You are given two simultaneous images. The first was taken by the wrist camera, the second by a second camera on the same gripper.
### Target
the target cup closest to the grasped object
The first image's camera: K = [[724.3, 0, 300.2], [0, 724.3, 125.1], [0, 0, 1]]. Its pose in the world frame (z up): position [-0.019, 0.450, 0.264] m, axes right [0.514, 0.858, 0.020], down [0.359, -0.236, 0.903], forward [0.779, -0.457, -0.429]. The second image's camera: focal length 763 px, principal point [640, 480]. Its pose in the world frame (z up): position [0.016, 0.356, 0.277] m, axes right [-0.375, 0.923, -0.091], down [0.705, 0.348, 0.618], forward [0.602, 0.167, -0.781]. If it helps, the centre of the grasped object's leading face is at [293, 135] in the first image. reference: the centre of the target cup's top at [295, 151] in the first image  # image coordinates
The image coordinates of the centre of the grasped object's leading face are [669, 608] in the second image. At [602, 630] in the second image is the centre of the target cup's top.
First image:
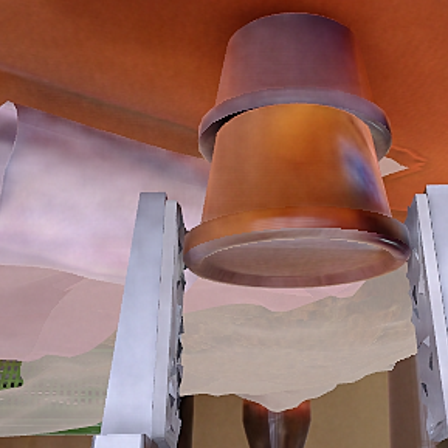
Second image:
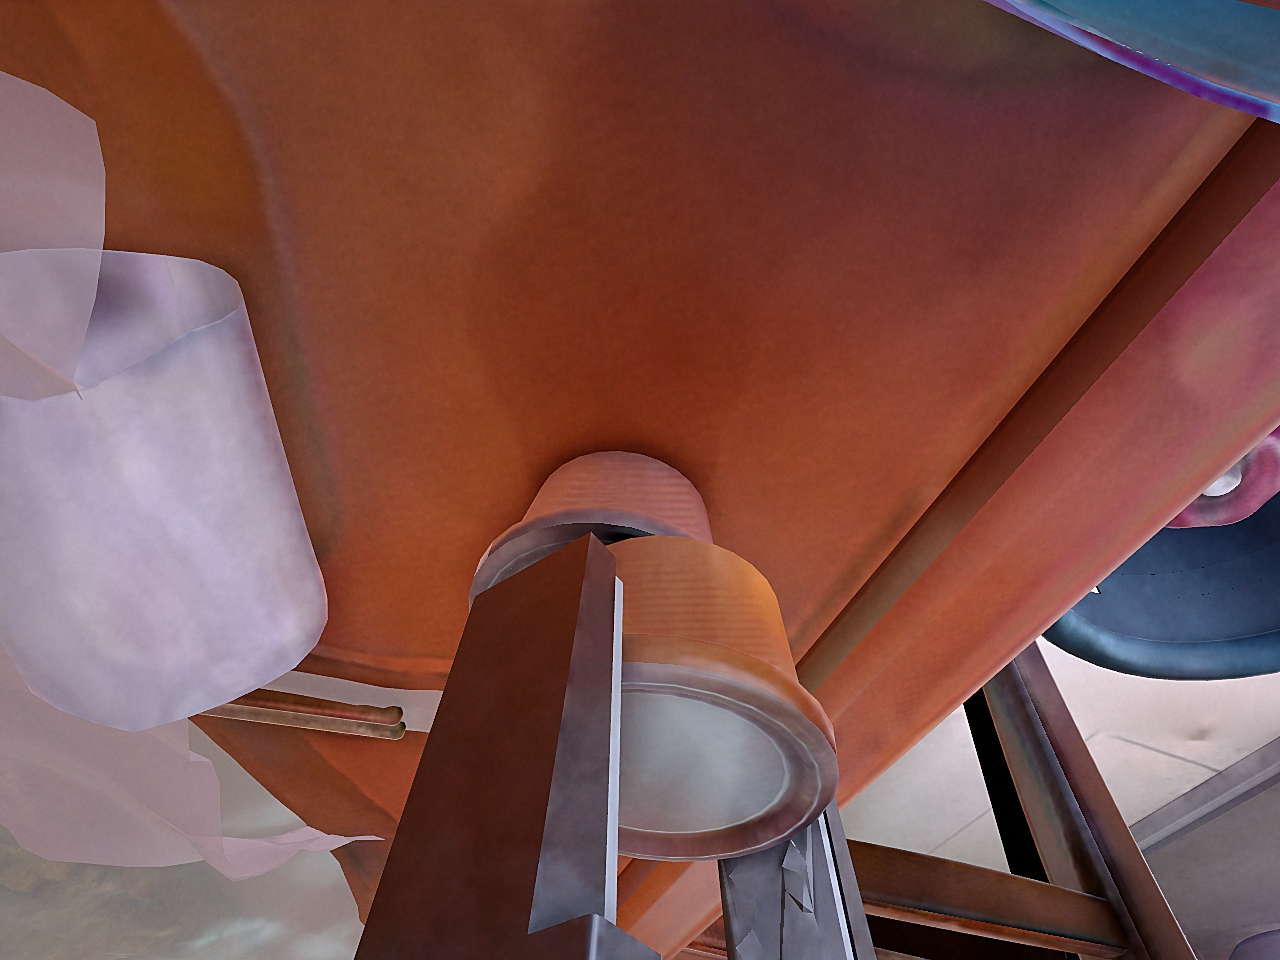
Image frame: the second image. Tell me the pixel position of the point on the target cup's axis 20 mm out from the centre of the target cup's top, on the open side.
[582, 750]

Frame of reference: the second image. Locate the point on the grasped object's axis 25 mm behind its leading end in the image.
[655, 775]

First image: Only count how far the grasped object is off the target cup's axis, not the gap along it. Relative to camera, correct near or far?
Far

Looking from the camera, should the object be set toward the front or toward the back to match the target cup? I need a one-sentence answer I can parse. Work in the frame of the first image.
It should be set toward the back.

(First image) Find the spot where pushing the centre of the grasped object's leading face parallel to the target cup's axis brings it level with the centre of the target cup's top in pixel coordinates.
[293, 126]

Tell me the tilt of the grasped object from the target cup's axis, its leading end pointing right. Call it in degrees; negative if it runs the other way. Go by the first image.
-1

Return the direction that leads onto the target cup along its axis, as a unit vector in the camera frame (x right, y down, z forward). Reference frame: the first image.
[-0.02, -0.90, 0.43]

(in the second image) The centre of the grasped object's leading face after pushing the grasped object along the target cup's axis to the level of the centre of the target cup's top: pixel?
[670, 598]

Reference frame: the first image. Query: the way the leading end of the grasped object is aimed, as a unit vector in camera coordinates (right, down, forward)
[-0.03, -0.91, 0.42]

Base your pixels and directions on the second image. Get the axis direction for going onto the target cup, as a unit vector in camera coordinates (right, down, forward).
[0.09, -0.62, 0.78]

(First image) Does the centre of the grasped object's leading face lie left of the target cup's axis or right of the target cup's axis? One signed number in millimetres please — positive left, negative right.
+0.4

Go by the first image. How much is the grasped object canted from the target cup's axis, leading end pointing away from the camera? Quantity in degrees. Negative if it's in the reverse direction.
-1

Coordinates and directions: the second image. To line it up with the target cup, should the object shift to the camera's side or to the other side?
the other side

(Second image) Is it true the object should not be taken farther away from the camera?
No
